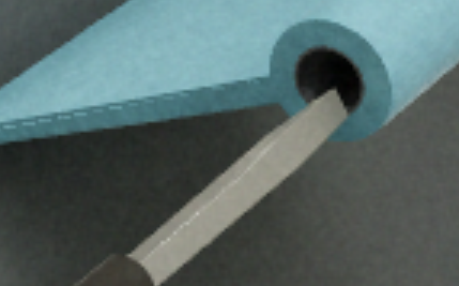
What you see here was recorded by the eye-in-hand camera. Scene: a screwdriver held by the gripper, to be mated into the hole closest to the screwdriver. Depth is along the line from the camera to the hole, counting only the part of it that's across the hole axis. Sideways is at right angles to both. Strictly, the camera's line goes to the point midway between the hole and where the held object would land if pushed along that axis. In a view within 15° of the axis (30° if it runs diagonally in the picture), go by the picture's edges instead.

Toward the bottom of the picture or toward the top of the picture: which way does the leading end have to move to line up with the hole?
Up

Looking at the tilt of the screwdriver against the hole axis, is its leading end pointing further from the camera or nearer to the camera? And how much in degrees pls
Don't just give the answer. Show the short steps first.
If it were straight, the screwdriver would be seen about 41° from end-on
It's seen about 57° from end-on
Its rear end leans 57 - 41 = 16° further from the camera, so its leading end points nearer to the camera
Answer: Nearer, 16 degrees

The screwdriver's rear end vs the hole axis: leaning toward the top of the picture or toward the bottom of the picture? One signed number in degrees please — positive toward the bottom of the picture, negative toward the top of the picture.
+1

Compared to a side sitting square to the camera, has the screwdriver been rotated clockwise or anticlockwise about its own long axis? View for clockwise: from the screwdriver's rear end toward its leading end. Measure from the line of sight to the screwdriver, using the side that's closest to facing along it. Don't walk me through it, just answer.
Clockwise
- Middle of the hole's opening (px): (328, 81)
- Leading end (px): (340, 101)
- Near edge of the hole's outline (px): (351, 63)
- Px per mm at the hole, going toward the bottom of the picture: 10.1

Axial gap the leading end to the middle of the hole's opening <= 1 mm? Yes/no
Yes
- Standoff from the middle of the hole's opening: 0.8 mm
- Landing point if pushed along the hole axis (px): (344, 98)
